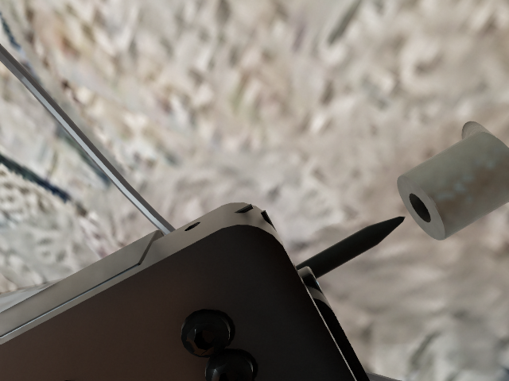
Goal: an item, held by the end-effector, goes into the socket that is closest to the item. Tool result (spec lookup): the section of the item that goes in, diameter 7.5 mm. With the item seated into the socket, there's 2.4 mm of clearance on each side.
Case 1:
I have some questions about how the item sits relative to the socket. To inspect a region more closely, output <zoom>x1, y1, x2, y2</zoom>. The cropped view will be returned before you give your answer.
<zoom>340, 150, 460, 270</zoom>
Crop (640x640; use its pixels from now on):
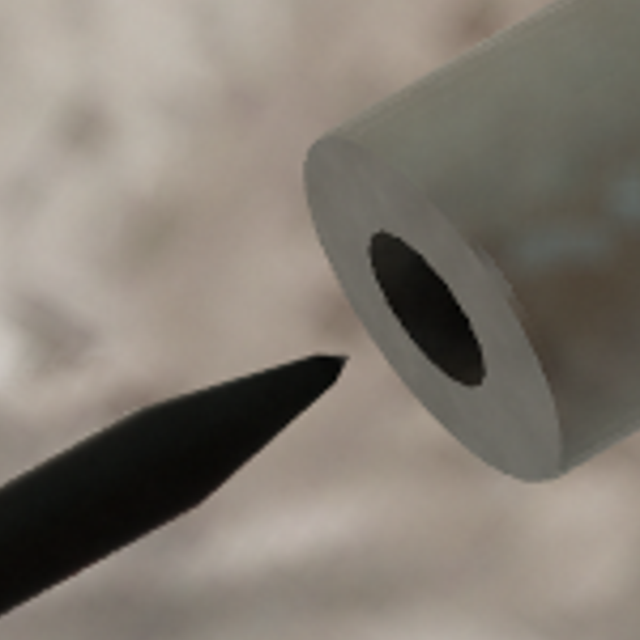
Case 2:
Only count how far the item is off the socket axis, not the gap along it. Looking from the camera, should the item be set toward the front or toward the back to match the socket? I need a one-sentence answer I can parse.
It should be set toward the back.
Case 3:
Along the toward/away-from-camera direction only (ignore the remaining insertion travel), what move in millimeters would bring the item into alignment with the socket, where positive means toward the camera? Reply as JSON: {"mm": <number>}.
{"mm": -3.0}
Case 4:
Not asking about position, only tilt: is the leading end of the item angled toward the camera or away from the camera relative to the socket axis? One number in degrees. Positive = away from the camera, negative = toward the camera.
0
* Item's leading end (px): (350, 354)
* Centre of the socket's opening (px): (425, 309)
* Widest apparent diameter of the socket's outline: 186 px
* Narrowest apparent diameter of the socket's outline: 60 px
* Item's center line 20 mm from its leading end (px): (89, 500)
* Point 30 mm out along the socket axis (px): (44, 529)
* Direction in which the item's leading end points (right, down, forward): [0.87, -0.48, 0.03]
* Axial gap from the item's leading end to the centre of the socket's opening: 6.9 mm
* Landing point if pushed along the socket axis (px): (439, 303)
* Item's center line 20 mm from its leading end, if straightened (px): (91, 503)
